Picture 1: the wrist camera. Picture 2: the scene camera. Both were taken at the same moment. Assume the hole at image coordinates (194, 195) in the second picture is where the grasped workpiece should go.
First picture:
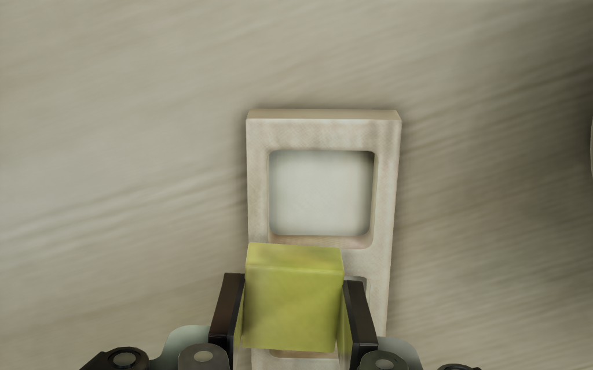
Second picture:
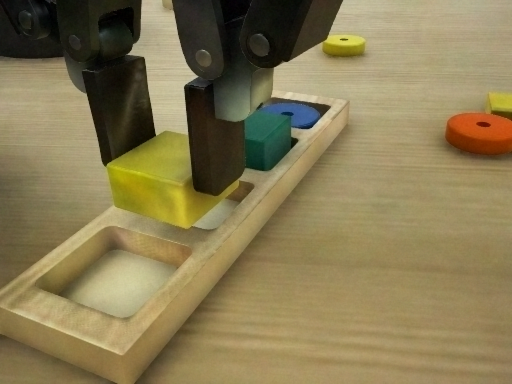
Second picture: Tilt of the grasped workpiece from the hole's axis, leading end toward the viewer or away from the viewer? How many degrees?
toward, 1 degree
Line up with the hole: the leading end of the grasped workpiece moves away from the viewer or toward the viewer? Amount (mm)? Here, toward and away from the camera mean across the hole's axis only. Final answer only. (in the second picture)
away, 27.2 mm
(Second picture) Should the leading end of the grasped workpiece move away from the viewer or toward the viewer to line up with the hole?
away
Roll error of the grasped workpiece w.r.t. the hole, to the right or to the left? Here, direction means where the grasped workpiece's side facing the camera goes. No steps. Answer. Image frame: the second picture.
left
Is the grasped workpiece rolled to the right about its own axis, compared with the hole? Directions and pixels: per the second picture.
no
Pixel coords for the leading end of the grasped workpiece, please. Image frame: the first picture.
(291, 283)
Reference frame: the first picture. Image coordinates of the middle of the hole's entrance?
(318, 318)
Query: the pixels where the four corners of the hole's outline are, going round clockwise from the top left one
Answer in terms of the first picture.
(267, 275), (371, 276), (366, 359), (268, 358)
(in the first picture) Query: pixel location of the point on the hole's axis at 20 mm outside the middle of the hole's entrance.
(319, 351)
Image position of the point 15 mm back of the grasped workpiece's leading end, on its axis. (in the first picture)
(291, 308)
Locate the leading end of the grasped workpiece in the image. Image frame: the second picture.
(178, 196)
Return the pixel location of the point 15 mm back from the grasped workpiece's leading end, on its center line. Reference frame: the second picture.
(173, 158)
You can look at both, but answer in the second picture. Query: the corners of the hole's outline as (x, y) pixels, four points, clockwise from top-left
(126, 208), (180, 166), (258, 183), (213, 231)
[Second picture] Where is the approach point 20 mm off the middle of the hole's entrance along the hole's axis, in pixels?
(190, 152)
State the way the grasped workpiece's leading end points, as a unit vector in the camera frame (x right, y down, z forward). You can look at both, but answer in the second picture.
[0.04, 0.87, 0.49]
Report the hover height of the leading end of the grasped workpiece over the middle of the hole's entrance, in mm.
16.1 mm
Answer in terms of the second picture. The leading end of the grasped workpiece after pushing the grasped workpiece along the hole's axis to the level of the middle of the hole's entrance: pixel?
(182, 234)
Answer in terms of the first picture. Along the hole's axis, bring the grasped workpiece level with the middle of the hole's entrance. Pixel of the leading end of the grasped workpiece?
(292, 261)
